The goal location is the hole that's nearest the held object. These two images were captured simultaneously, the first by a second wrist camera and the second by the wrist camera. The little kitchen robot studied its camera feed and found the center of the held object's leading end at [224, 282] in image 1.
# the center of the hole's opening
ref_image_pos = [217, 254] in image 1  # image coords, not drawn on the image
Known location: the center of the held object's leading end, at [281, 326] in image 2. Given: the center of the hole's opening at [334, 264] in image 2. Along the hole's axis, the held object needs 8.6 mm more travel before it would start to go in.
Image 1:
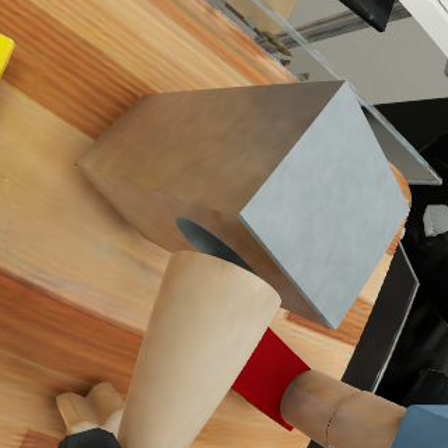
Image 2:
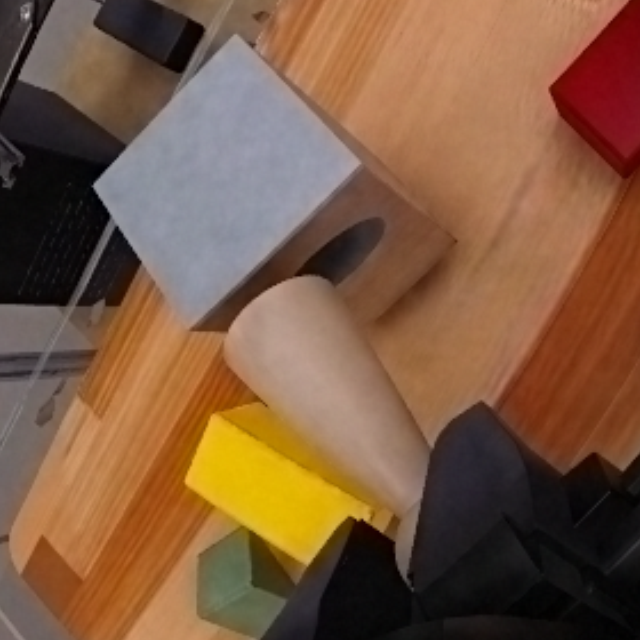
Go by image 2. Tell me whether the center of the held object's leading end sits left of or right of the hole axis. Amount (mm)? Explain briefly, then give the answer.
Leading end at [281, 326], hole at [334, 264]
Gap along the axis ≈ 8.6 mm
Pushed straight in, it lands at [253, 290]
Its miss has a component of 79.4 px left
Scale that way ≈ 5.08 px/mm
Offset = 79.4 / 5.08 = 15.6 mm
Final answer: Left, 15.6 mm

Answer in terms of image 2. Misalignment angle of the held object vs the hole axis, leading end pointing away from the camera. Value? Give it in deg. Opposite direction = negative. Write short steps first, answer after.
If it were straight, the held object would be seen about 74° from end-on
It's seen about 58° from end-on
Its back end leans 74 - 58 = 16° towards the camera, so its leading end points away from the camera
Final answer: 16

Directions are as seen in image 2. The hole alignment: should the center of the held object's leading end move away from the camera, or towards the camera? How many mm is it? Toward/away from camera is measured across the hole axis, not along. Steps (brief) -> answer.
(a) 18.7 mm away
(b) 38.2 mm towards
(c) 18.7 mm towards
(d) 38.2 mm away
Image 2: leading end at [281, 326], hole at [334, 264]
Image 1: leading end at [224, 282], hole at [217, 254]
Let g be the gap along the axis, d the offset away from image 2's camera, and s the offset to the right in image 2
s ≈ -15.6 mm
In image 2 it looks 2.4 mm out along the axis: 0.95 g + 0.3 d + 0.02 s = 2.4
In image 1 it looks 4.6 mm across the axis (right is positive): -0.77 d + 0.63 s = 4.6
Solving: g = 8.8 mm, d = -18.7 mm
Final answer: a

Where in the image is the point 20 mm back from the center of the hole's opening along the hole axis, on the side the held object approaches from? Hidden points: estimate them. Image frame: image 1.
[167, 314]

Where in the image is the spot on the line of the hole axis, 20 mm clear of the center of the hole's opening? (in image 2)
[395, 335]

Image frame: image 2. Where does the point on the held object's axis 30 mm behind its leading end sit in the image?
[381, 449]

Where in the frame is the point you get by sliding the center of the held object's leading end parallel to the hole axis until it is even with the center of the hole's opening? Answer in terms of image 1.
[250, 249]
